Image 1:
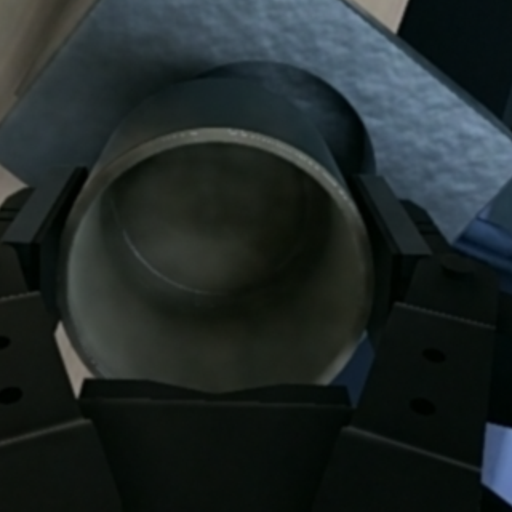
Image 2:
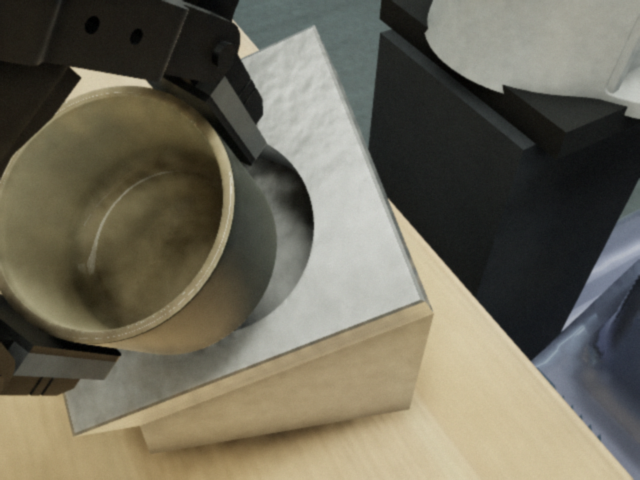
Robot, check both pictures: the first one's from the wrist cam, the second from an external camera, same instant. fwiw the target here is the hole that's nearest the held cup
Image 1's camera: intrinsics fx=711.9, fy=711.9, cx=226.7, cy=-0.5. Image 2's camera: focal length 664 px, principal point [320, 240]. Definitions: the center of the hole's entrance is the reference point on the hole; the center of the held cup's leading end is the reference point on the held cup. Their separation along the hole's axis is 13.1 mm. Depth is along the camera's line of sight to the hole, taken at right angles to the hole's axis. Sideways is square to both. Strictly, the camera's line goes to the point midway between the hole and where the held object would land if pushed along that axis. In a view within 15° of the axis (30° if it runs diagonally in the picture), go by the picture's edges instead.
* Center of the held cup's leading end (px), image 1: [216, 194]
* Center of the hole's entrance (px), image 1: [257, 175]
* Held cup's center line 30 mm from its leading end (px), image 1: [215, 259]
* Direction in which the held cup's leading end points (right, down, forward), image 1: [-0.01, -0.14, 0.99]
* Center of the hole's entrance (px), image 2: [214, 231]
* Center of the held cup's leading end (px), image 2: [177, 250]
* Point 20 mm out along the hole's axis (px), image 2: [185, 215]
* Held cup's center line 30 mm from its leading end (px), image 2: [124, 219]
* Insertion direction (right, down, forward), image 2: [0.22, 0.19, 0.96]
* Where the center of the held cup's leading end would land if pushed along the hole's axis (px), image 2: [196, 257]
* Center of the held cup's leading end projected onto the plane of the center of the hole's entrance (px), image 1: [220, 172]
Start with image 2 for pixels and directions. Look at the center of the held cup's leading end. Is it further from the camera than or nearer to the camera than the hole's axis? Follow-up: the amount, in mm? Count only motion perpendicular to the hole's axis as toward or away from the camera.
Further, 1.4 mm
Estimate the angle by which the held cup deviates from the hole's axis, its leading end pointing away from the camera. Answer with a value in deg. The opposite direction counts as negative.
0
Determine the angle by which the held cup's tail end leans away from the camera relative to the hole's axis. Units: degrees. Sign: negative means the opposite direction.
0
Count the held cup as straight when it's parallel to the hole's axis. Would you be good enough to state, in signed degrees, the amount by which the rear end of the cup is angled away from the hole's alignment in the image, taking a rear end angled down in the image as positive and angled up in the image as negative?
-4°
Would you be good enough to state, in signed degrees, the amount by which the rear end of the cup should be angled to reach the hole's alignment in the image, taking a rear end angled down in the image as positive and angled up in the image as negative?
+4°
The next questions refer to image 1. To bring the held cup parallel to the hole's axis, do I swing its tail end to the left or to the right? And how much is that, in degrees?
Left, 4 degrees
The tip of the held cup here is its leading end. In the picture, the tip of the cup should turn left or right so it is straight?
right
